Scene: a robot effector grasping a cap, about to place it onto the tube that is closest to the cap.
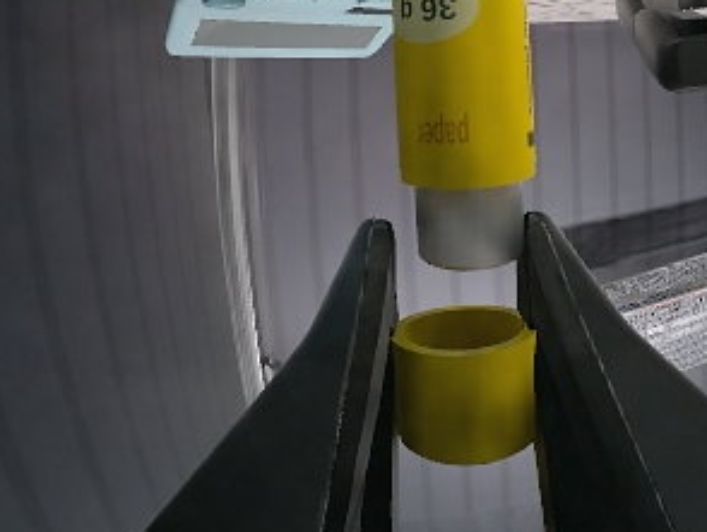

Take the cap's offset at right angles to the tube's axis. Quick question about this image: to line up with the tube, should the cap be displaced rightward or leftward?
It should be displaced rightward.

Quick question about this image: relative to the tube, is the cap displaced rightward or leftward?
It's displaced leftward.

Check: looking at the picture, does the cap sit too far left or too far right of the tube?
Too far left

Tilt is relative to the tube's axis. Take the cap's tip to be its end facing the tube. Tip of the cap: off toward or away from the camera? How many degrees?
Away, 4°

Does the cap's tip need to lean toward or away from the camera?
It needs to lean toward the camera.

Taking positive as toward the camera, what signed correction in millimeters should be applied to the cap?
-9 mm
